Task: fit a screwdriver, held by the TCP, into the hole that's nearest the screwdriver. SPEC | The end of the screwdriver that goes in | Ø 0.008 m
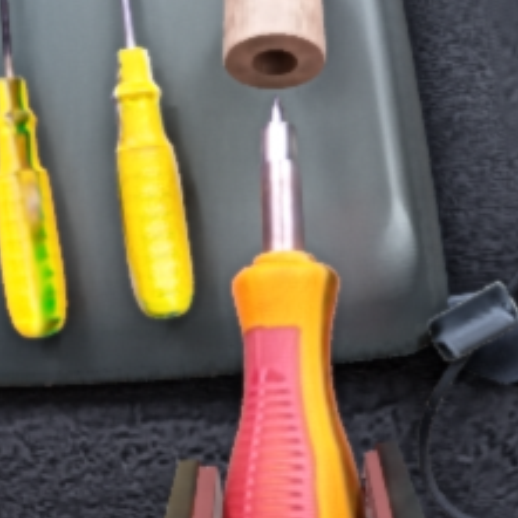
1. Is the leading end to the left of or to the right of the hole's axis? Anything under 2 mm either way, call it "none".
none
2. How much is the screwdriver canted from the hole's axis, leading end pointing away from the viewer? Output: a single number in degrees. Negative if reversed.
-1
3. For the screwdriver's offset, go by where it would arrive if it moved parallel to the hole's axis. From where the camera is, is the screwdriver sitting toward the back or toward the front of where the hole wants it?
back
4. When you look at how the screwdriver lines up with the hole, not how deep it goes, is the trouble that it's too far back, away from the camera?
Yes
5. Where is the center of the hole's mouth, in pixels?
x=274, y=62
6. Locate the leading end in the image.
x=276, y=95
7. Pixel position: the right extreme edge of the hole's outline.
x=298, y=62
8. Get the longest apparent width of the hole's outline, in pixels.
47 px
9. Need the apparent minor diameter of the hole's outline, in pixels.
26 px
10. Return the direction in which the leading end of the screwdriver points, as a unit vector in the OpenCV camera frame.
[-0.03, -0.88, 0.48]
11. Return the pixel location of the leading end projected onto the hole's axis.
x=275, y=85
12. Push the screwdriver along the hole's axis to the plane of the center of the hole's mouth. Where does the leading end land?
x=276, y=72
